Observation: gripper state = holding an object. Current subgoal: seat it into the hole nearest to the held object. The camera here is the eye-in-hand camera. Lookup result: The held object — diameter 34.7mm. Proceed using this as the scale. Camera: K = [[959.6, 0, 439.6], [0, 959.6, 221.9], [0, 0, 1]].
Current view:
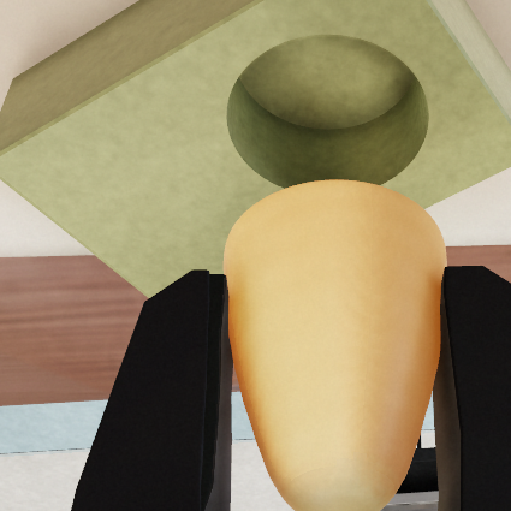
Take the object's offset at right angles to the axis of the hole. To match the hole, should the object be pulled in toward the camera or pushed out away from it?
Pulled in

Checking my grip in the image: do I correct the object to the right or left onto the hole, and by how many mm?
Left, 0.6 mm

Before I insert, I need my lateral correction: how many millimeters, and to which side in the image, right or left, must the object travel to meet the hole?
0.6 mm, left

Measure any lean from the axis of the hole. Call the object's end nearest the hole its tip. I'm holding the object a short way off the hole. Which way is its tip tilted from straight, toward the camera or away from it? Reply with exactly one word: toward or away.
toward
